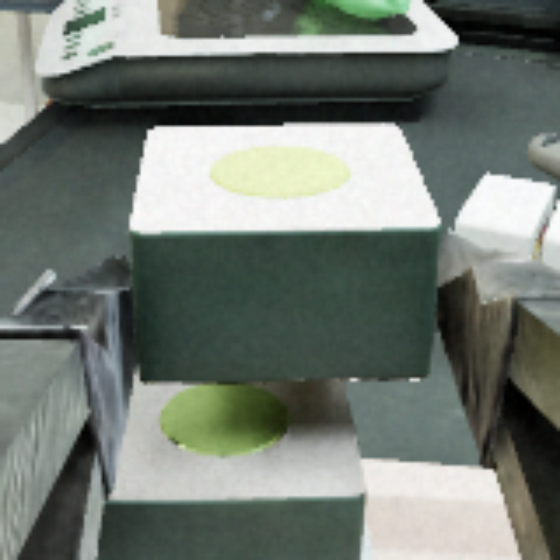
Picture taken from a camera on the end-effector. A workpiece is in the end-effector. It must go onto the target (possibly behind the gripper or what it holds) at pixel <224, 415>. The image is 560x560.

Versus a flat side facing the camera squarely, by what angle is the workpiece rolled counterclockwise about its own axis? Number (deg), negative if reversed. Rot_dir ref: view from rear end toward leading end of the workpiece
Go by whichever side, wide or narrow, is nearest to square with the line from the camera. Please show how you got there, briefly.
Across its leading end, its midline runs from (146,316) to (411,311)
Square to the camera, that would run from (147,313) to (411,314)
So it's rolled about 3° counterclockwise
=> 3
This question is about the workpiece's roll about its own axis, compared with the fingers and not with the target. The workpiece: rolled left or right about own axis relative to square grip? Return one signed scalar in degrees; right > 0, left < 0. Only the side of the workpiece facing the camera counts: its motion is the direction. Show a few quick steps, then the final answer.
Across its leading end, its midline runs from (146,316) to (411,311)
Square in the fingers, that would run from (146,317) to (410,310)
So it's rolled about 1° left
=> -1
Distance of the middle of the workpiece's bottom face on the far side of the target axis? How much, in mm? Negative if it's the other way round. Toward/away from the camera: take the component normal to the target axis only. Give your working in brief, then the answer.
Leading end at (279,314), target at (224,415)
Gap along the axis ≈ 14.6 mm
Pushed straight on, it lands at (277,402)
Its miss has a component of 13.5 px away from the camera
Scale that way ≈ 3.91 px/mm
Offset = 13.5 / 3.91 = 3.5 mm
=> 3.5
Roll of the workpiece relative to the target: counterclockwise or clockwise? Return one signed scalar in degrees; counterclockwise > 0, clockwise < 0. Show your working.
Across its leading end, its midline runs from (146,316) to (411,311)
Matched to the target, that would run from (146,317) to (410,310)
So it's rolled about 1° clockwise
=> -1
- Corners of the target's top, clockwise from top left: (104,349), (340,346), (370,494), (82,499)
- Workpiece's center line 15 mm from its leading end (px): (279,214)
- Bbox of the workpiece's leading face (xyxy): [137, 254, 432, 388]
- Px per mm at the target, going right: 7.1
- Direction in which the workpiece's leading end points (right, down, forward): [0.00, 0.90, 0.43]
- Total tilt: 1 degree
